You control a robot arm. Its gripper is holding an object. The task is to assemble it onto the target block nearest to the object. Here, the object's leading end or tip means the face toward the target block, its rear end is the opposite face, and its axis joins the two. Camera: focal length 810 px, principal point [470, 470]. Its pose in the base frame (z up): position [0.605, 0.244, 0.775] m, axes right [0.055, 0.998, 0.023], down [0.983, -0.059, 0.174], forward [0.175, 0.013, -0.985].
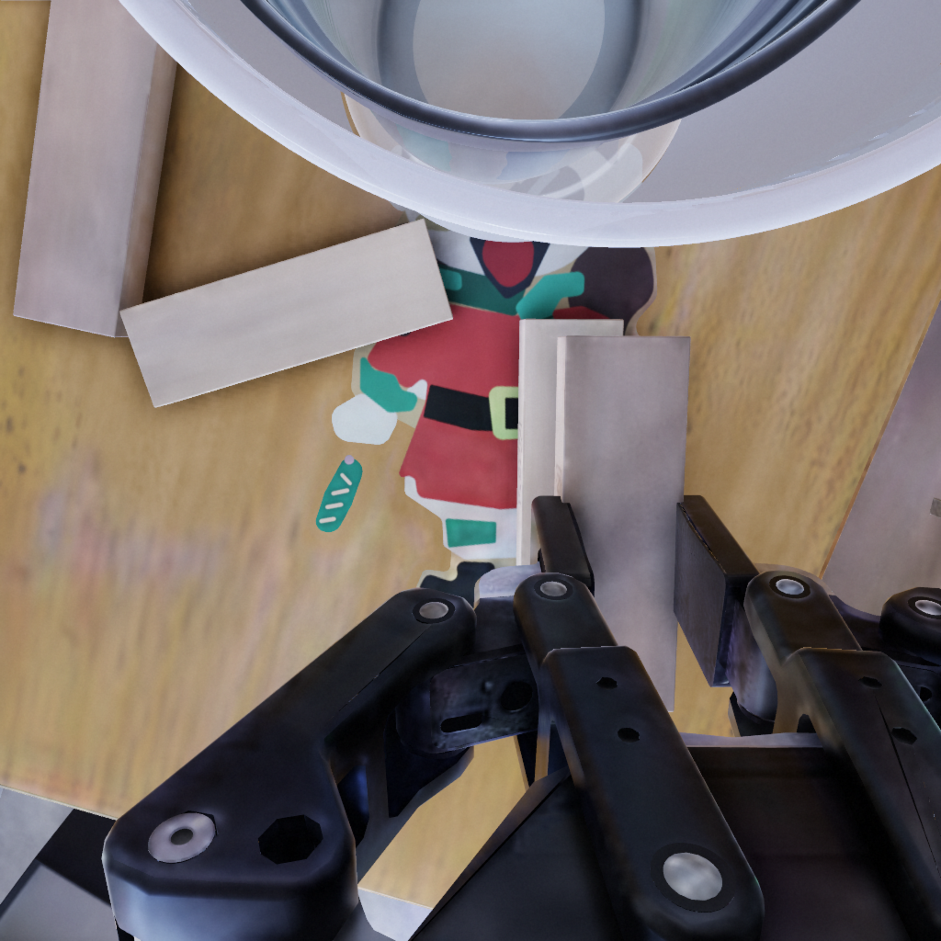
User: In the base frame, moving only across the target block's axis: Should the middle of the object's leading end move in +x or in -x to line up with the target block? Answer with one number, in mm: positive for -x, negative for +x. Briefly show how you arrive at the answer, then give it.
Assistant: Move right ≈ -4.4 mm, along [0.06, 1.00, 0.00]
Move down in the image ≈ -4.2 mm, along [1.00, -0.06, 0.00]
x: -4.4 × 0.06 + -4.2 × 1.0 = -4.5 mm
=> 4.5
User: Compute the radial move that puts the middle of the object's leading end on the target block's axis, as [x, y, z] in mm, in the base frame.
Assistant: [-4.5, -4.2, 0.0]
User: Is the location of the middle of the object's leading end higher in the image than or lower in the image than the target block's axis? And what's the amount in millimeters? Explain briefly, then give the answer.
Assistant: Leading end at [609, 516], target block at [570, 473]
Gap along the axis ≈ 28.3 mm
Pushed straight on, it lands at [587, 490]
Its miss has a component of 16.6 px down in the image
Scale that way ≈ 3.94 px/mm
Offset = 16.6 / 3.94 = 4.2 mm
=> Lower, 4.2 mm
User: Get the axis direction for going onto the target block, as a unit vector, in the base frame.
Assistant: [0.00, 0.00, -1.00]
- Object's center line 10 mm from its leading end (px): [618, 526]
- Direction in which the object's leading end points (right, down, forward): [-0.01, -0.15, 0.99]
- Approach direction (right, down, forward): [-0.02, -0.17, 0.98]
